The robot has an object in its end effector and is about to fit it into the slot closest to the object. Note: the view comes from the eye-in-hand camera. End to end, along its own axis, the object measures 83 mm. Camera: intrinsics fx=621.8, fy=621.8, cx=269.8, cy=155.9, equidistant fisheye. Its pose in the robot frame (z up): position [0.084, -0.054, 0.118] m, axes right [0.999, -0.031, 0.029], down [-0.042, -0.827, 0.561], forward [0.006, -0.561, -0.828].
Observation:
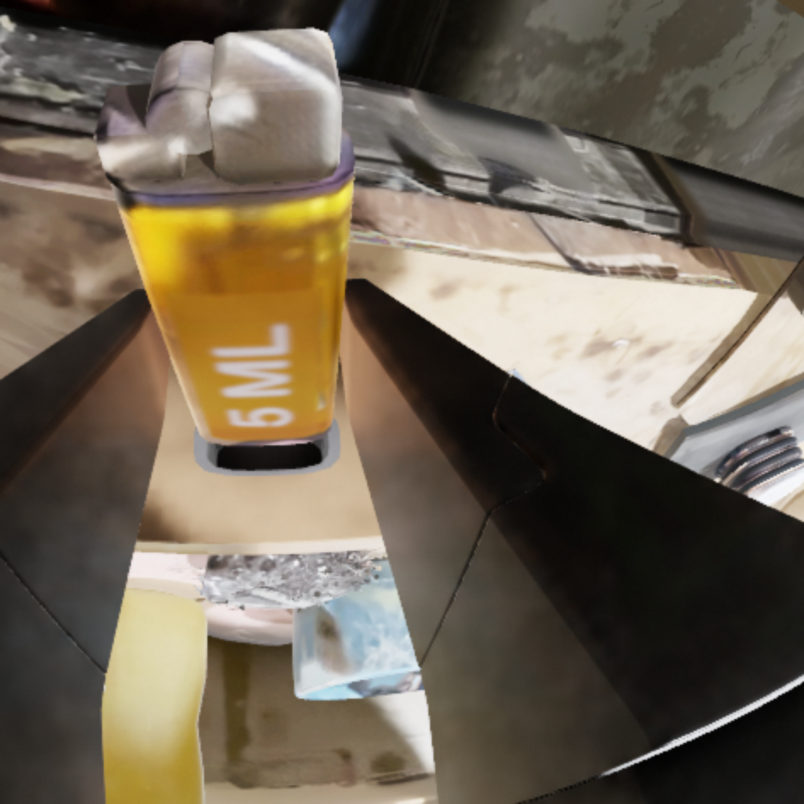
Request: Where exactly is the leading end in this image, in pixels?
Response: [265, 420]

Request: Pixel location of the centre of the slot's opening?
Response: [266, 442]

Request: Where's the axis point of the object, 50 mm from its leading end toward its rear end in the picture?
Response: [245, 272]

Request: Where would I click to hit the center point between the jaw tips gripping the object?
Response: [262, 303]

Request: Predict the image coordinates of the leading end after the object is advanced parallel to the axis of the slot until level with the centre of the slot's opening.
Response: [267, 442]

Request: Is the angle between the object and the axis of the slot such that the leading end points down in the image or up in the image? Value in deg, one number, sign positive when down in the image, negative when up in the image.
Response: 7

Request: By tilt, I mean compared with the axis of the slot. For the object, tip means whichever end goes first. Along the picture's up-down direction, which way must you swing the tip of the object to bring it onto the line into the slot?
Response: Upward

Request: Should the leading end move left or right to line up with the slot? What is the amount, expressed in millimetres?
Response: Left, 0.2 mm

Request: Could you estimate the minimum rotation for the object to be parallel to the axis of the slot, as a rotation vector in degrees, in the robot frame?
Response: [7, 0, -1]

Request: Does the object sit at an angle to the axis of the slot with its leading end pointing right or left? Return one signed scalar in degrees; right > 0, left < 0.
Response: 1

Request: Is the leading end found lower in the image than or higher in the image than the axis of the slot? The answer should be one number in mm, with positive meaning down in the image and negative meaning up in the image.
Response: 0.1

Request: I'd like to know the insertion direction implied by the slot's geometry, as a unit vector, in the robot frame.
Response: [0.00, -0.96, -0.27]
